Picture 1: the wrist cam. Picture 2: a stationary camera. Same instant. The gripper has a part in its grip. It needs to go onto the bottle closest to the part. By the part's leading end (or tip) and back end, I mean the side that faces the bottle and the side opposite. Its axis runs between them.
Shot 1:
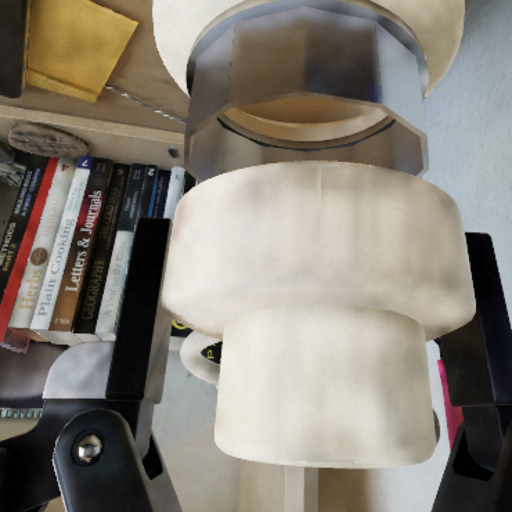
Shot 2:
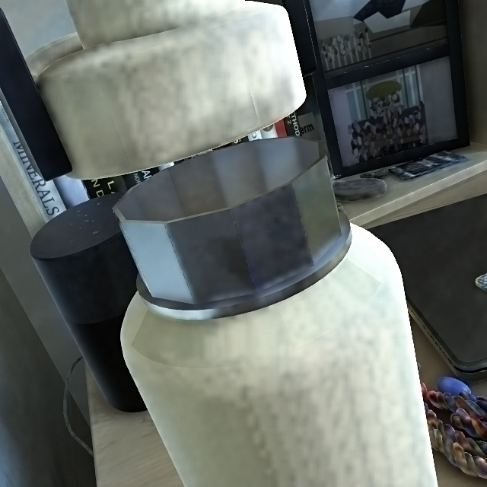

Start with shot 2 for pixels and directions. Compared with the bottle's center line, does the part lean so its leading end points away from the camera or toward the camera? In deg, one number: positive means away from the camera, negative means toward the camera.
-1.0

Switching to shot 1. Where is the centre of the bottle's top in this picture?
x=304, y=168

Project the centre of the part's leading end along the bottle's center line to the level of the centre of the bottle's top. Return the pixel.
x=315, y=177

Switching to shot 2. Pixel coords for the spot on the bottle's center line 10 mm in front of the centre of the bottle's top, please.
x=207, y=141

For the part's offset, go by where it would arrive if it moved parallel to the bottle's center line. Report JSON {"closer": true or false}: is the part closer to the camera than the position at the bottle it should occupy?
{"closer": false}

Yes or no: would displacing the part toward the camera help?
Yes

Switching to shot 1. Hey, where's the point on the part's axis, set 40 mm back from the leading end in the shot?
x=314, y=399

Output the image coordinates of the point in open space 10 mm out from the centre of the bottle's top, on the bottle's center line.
x=304, y=203

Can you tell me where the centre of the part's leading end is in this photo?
x=315, y=225

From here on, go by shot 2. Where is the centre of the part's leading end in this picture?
x=185, y=132

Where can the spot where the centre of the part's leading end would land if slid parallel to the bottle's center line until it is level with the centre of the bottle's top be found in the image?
x=200, y=177

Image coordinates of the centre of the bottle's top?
x=218, y=174

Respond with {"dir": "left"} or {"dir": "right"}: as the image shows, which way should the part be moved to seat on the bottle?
{"dir": "right"}

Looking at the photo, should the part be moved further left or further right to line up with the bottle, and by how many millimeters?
Further right, 5.2 mm
